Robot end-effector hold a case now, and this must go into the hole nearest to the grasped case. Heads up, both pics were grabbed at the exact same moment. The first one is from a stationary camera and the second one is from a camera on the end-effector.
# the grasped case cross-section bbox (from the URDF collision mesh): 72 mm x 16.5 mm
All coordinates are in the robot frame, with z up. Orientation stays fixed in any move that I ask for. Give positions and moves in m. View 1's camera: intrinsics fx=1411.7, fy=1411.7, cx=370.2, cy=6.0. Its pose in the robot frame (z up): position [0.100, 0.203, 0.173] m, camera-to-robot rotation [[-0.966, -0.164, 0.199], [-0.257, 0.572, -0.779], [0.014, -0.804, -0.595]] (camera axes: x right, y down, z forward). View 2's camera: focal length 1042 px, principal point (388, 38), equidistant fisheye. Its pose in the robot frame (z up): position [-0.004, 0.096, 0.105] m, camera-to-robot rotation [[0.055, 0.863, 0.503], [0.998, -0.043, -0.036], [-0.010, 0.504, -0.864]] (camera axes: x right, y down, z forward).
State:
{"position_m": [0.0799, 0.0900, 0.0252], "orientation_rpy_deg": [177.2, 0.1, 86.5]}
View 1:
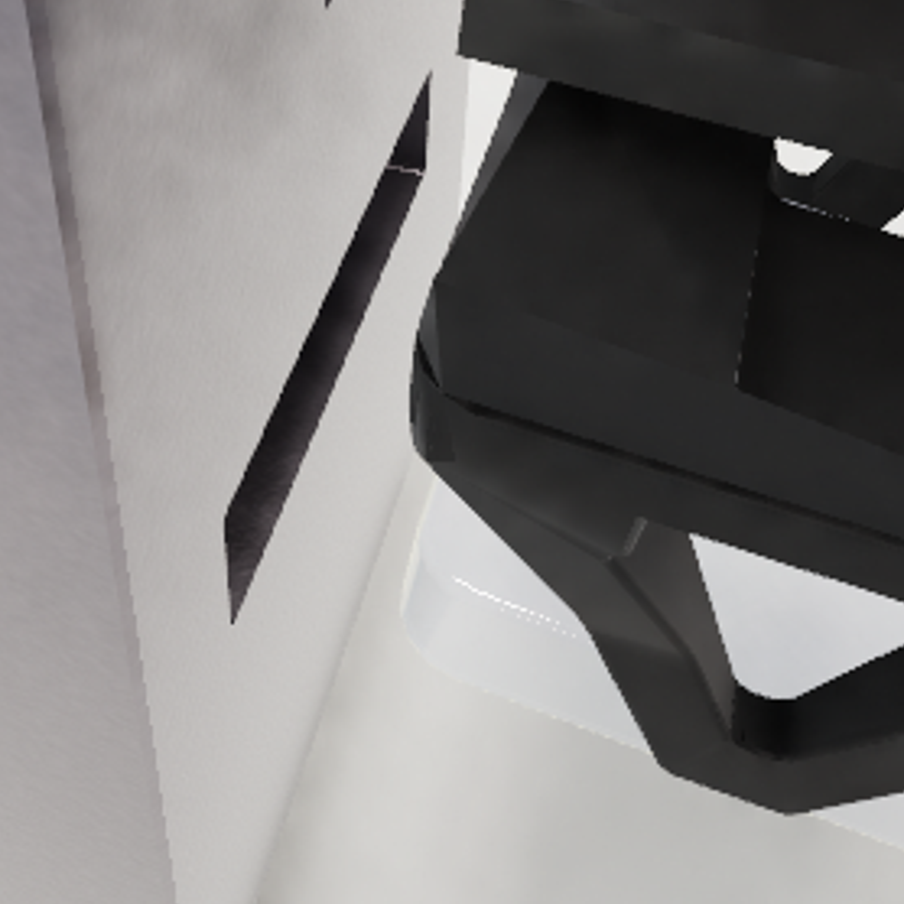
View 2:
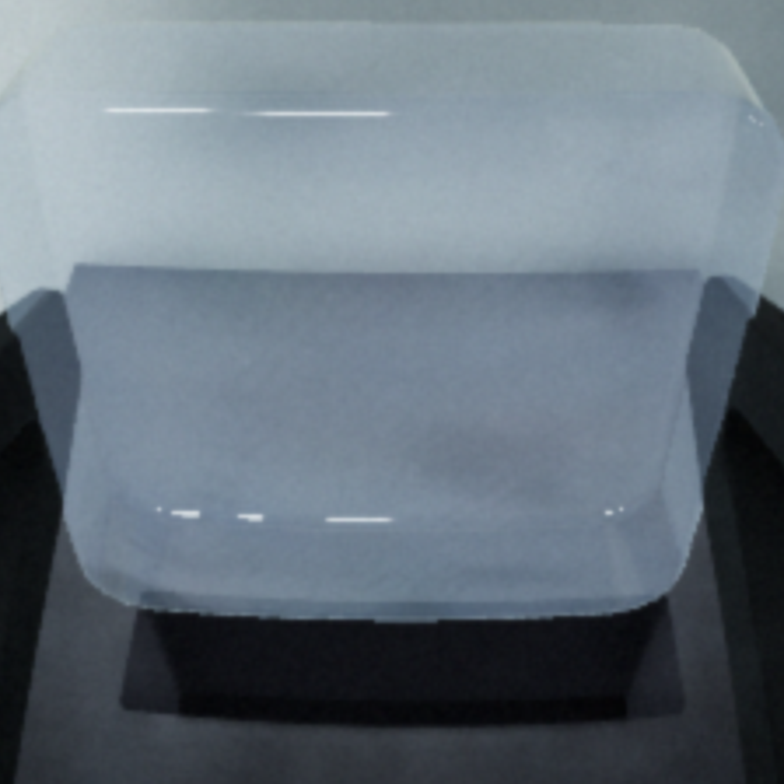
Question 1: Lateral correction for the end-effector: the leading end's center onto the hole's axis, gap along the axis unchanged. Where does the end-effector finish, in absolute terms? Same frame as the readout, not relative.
[0.0800, 0.0928, 0.0308]
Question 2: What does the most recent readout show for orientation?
[177.2, 0.1, 86.5]
